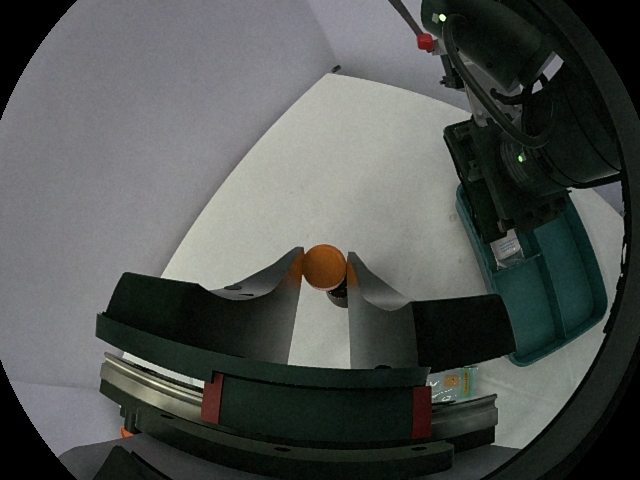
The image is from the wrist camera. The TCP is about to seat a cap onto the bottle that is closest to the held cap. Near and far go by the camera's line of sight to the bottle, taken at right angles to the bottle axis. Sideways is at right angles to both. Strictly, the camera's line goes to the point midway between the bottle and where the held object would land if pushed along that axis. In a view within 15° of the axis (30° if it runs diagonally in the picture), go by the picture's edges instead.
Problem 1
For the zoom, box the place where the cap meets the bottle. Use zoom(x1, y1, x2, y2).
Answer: zoom(290, 230, 390, 330)
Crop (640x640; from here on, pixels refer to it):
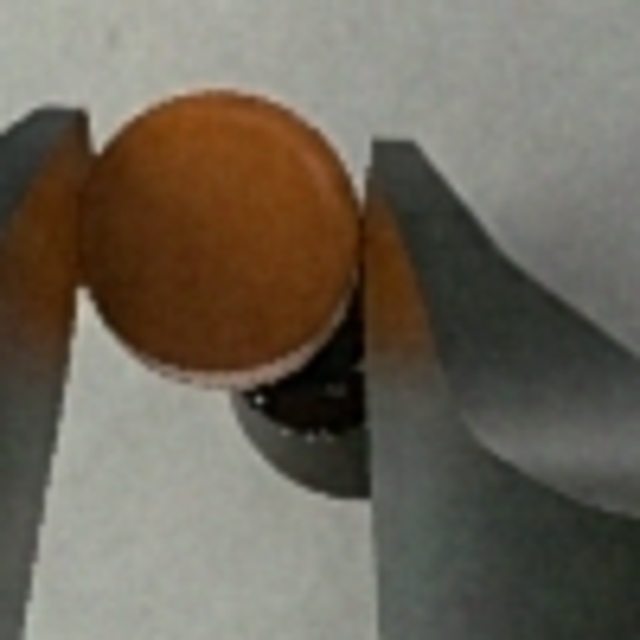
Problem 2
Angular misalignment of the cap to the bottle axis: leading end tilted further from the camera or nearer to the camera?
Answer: further
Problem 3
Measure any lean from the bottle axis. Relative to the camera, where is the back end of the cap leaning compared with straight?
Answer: Toward the camera
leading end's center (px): (221, 254)
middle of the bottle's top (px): (287, 308)
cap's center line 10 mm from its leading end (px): (218, 239)
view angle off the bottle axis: 22°
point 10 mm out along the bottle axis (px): (259, 295)
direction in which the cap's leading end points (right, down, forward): [0.05, 0.27, 0.96]
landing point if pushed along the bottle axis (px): (308, 300)
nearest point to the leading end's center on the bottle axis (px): (197, 264)
